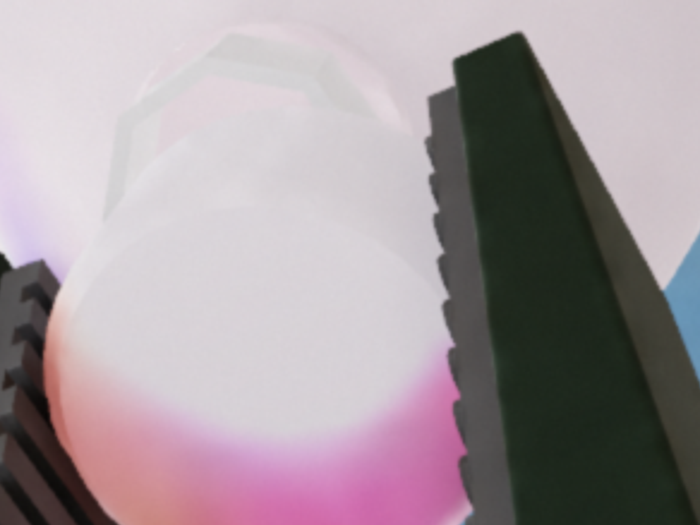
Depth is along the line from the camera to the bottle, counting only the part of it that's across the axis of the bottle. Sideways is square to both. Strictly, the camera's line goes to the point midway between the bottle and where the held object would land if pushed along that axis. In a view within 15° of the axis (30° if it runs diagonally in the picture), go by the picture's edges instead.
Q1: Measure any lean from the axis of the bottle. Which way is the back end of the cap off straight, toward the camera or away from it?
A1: Away from the camera, by 4°.
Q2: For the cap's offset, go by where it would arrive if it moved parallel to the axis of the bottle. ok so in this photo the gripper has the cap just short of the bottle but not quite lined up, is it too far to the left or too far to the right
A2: too far to the right
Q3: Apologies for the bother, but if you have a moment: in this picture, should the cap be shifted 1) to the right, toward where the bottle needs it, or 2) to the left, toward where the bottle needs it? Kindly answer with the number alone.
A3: 2
